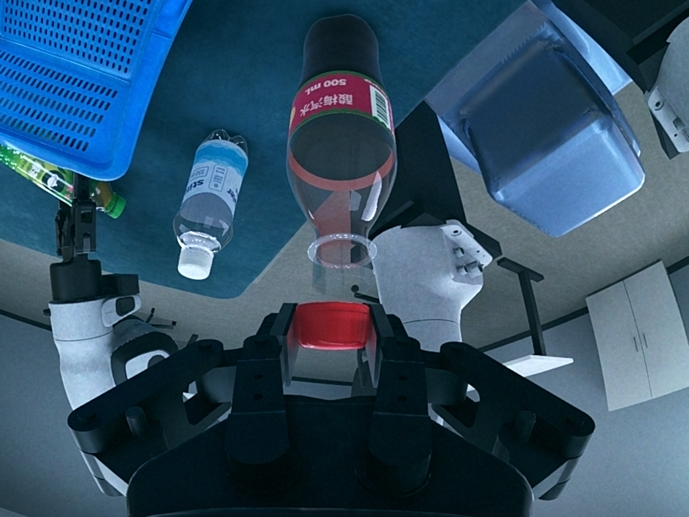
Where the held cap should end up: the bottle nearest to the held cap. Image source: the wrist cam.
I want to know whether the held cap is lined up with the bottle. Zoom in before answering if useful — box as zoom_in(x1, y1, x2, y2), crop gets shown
zoom_in(260, 270, 390, 400)
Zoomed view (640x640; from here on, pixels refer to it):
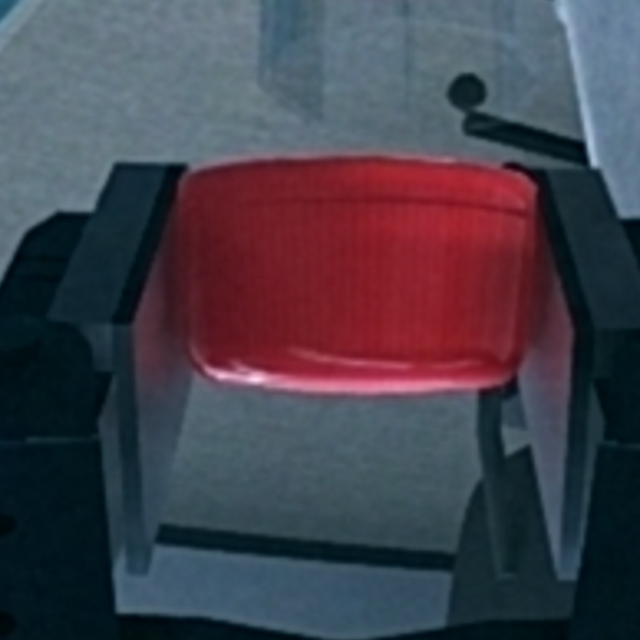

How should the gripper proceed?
Tilt the held cap's rear end 13° toward the camera, pivoting on its leading end. Move the held cap 4.4 mm right and 4.0 mm toward the camera. Then push it straight on.
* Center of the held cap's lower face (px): [357, 183]
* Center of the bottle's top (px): [407, 84]
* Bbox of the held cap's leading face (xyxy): [178, 154, 536, 206]
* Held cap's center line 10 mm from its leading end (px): [356, 296]
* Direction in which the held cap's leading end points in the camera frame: [0.00, -0.96, 0.28]
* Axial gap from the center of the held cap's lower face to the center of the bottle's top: 7.8 mm
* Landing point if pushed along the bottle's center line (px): [357, 102]
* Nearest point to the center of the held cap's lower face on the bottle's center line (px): [407, 166]
